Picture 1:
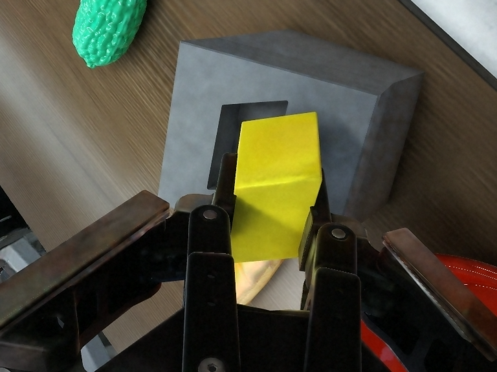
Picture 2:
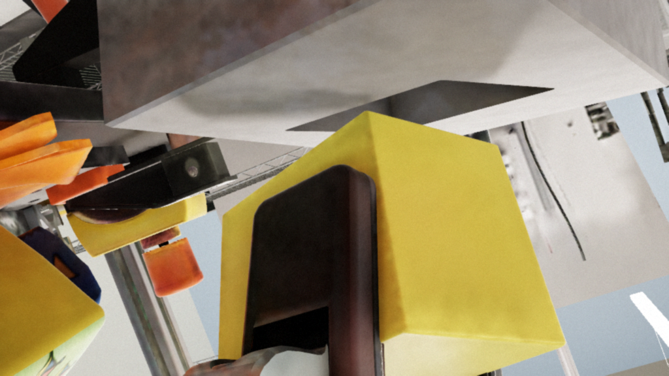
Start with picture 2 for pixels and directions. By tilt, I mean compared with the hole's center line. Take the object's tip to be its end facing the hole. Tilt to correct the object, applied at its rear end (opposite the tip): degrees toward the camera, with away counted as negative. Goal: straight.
-29°

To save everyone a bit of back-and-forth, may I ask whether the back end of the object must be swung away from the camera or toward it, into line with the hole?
Away

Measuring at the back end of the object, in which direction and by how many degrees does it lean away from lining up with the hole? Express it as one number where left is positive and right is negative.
-4°

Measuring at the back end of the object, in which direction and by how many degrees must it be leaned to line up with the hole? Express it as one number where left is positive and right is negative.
+4°

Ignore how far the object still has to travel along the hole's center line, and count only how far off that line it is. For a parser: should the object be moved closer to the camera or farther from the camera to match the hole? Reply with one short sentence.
It should be moved farther from the camera.

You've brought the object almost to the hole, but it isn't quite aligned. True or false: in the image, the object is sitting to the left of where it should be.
True
